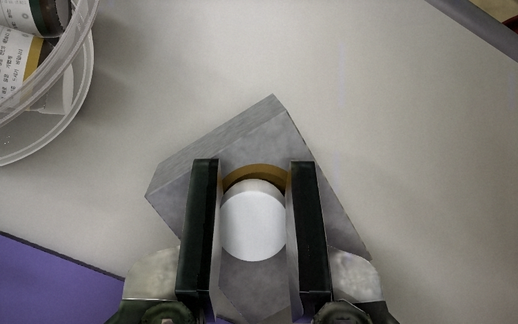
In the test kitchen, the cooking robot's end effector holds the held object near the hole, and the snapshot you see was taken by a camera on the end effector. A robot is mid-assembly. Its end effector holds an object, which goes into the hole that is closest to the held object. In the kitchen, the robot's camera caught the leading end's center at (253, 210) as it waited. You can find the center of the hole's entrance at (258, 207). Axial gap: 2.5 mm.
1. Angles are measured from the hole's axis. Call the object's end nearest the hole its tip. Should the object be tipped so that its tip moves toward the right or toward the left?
Its tip should move toward the left.
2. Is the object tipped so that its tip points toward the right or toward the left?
Its tip points toward the right.
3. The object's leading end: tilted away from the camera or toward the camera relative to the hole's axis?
away
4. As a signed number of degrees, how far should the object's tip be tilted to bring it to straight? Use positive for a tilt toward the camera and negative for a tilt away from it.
+8°
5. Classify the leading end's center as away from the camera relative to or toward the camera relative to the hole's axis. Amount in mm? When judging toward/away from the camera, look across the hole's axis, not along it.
toward, 1 mm
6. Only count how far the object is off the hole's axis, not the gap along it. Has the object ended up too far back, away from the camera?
No
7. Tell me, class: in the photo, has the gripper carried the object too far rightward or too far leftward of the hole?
It has carried it too far leftward.
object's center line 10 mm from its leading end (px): (252, 222)
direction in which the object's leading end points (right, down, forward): [0.01, -0.22, 0.97]
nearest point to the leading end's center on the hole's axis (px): (259, 211)
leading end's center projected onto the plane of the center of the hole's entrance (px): (252, 206)
